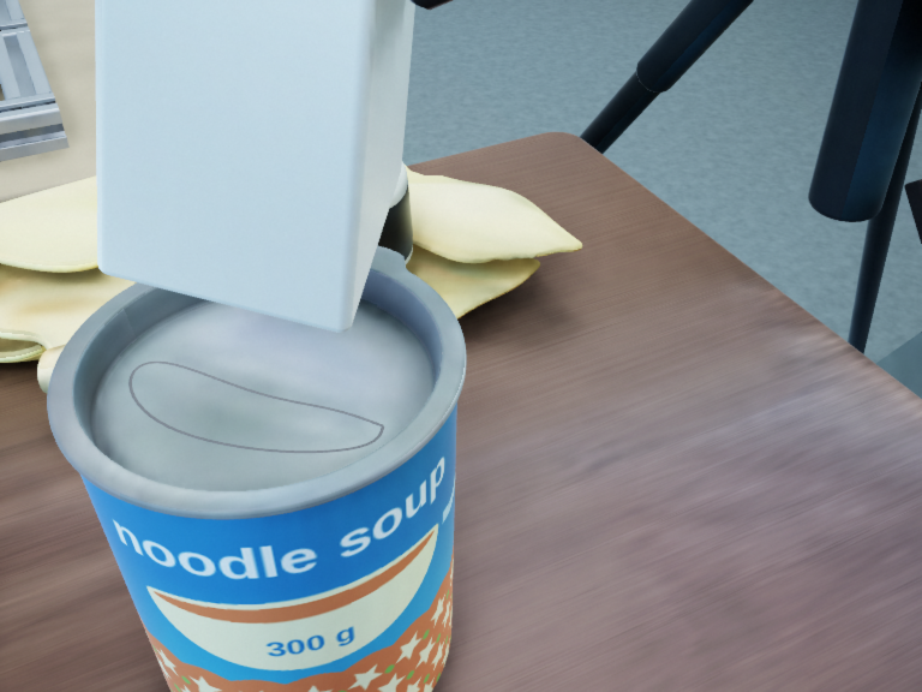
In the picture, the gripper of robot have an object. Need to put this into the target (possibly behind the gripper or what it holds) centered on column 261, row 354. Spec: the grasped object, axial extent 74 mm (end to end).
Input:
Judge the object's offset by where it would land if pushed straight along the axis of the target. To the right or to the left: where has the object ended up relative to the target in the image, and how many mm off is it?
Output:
To the right, 3.5 mm
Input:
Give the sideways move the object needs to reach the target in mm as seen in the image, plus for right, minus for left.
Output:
-3.5 mm
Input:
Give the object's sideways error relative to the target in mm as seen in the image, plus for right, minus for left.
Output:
+3.5 mm
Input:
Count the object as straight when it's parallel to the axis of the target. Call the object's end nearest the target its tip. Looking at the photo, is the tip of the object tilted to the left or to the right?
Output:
To the left.
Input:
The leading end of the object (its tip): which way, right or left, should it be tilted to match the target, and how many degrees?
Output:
Right, 8°
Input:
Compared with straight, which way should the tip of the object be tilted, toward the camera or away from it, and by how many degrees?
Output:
Toward the camera, 14°
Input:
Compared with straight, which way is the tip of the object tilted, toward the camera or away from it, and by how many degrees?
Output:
Away from the camera, 14°
